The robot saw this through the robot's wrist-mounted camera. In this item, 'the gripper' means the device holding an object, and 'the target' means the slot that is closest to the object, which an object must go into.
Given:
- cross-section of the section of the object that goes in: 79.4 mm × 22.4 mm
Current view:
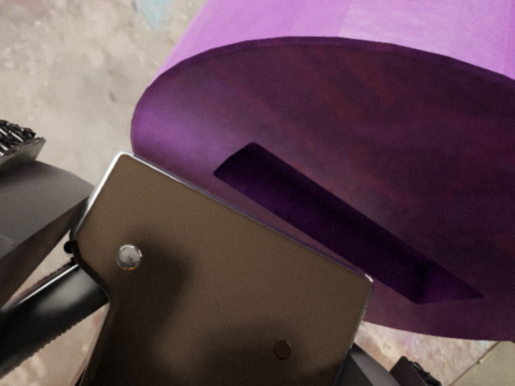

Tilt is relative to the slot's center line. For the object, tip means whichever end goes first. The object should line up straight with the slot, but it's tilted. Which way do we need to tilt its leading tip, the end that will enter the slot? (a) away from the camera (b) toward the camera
a
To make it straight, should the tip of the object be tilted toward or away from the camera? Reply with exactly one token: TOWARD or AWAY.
AWAY
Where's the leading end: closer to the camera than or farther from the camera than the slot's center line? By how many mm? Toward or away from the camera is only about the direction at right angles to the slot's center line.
Closer, 4 mm
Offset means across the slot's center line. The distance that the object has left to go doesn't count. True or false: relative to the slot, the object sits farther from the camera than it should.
False
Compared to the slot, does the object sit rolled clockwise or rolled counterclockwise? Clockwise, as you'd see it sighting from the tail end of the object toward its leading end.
Counterclockwise
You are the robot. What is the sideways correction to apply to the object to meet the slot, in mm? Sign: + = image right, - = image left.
+29 mm
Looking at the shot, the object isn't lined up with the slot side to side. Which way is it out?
Left
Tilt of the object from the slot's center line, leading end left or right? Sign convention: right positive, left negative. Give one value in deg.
1
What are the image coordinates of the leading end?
(243, 215)
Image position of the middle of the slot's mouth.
(345, 233)
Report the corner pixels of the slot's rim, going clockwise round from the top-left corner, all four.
(209, 172), (251, 139), (487, 297), (416, 304)
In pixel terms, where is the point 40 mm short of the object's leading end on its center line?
(184, 353)
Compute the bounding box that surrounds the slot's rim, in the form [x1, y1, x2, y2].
[209, 139, 487, 304]
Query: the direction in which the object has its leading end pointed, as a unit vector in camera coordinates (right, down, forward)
[0.40, -0.85, 0.35]
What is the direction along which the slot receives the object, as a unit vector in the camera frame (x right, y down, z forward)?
[0.38, -0.78, 0.50]
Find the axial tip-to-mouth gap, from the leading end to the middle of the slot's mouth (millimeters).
8 mm
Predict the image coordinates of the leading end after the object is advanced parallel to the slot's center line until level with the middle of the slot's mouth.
(253, 192)
